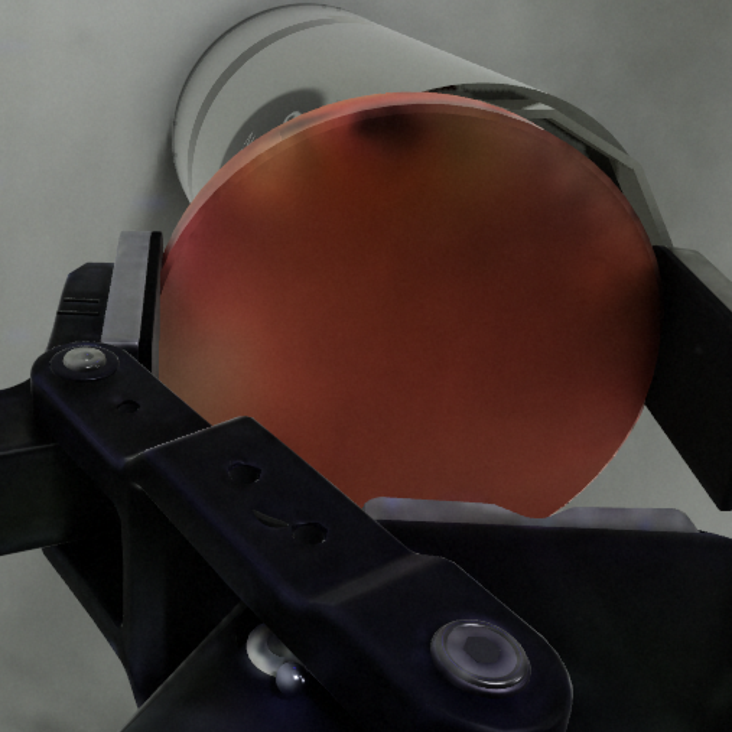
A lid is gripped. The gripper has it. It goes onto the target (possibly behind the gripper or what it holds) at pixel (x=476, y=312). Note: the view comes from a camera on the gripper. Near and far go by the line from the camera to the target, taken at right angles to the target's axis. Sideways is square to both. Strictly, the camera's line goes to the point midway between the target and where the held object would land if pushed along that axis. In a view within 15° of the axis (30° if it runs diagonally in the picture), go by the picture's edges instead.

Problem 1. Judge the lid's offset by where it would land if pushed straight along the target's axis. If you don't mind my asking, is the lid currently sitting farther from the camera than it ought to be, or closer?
closer
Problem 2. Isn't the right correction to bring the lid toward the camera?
No
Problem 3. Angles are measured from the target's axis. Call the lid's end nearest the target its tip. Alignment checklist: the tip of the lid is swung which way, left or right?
right
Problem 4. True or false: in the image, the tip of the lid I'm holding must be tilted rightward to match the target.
False
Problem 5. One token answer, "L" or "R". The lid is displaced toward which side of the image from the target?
L
